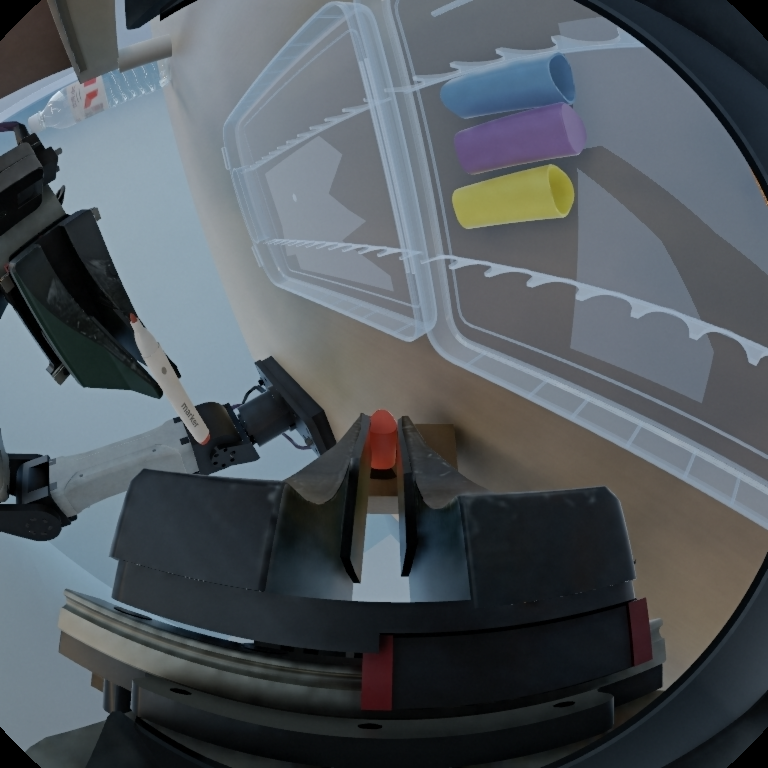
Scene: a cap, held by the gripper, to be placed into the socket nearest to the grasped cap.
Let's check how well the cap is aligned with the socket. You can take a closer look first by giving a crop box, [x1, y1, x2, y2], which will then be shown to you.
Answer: [340, 400, 450, 510]
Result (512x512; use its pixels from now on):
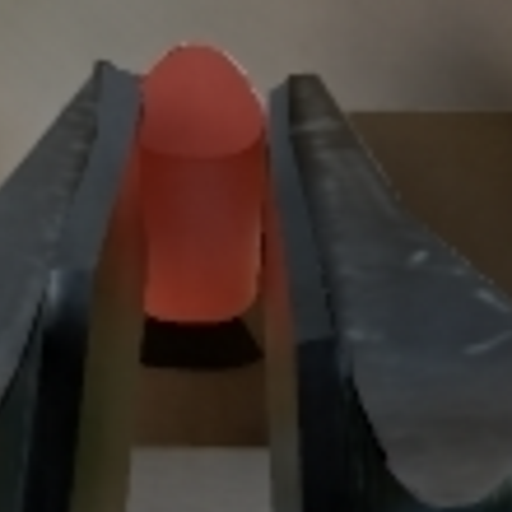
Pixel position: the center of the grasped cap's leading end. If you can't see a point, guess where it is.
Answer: [193, 272]
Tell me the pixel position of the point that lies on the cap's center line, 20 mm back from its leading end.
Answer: [194, 175]
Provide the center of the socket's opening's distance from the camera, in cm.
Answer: 16.8 cm
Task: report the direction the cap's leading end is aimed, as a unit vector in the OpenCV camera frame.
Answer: [-0.01, 0.62, 0.79]
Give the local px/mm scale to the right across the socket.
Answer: 9.9
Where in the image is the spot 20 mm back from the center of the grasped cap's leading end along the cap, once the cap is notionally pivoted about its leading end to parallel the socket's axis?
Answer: [192, 174]
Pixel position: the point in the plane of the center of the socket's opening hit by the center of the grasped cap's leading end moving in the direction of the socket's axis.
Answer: [193, 280]
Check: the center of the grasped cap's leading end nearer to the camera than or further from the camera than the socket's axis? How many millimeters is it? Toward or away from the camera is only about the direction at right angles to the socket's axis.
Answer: 2.1 mm further
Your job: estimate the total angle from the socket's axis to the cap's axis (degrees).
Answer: 0.6
